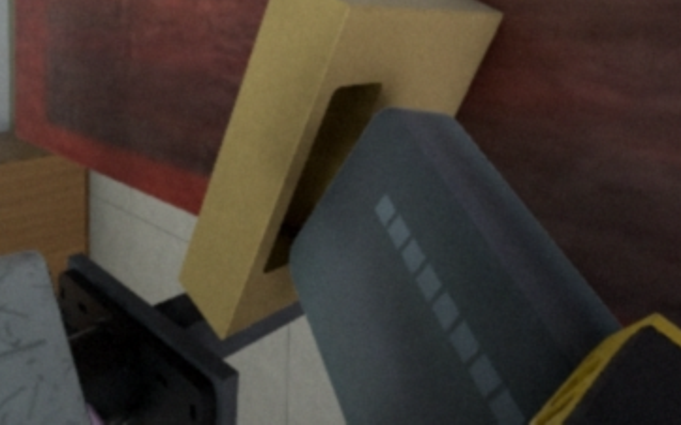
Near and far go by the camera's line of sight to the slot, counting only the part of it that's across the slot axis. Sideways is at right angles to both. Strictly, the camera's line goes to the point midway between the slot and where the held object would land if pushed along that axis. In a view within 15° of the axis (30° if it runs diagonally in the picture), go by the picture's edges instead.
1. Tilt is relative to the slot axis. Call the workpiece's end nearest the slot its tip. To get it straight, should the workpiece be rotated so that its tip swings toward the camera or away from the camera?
Toward the camera

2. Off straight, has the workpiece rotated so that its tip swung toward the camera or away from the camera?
Away from the camera

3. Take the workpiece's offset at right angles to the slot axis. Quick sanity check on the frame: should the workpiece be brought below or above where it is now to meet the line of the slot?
Below

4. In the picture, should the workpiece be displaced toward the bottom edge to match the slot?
Yes

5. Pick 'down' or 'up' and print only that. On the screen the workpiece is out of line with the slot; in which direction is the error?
up

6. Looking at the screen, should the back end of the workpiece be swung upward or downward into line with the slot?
upward
